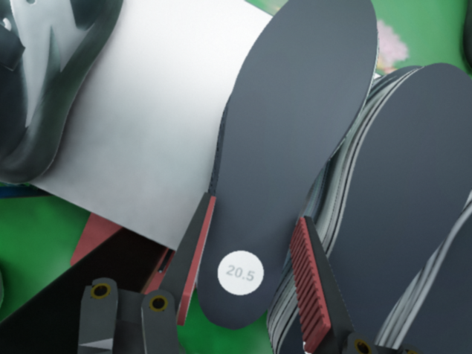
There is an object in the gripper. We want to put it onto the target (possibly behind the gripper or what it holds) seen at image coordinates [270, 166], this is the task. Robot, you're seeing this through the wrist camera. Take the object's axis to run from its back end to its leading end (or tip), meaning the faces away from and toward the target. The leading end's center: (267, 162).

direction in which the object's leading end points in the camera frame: [-0.01, -0.12, 0.99]
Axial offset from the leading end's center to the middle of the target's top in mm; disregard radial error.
Unclear when looking along the axis: roughly 0 to 8 mm. A side view would settle it.
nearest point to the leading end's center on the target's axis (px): (271, 166)
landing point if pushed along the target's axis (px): (267, 161)
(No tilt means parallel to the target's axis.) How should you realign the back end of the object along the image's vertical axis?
Tilt it down
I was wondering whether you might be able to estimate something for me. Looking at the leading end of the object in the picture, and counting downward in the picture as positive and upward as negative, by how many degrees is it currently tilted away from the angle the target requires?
+1.5°
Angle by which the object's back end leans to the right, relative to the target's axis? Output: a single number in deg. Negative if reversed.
-0.2
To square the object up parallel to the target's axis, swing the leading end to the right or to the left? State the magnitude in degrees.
left, 0.2°
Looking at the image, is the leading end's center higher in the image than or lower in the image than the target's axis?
higher
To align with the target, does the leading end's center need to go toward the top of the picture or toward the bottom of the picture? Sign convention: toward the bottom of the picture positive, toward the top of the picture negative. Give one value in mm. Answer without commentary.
2.9
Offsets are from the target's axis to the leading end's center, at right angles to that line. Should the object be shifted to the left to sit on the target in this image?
No
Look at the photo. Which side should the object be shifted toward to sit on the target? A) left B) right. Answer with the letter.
B
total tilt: 1.6°
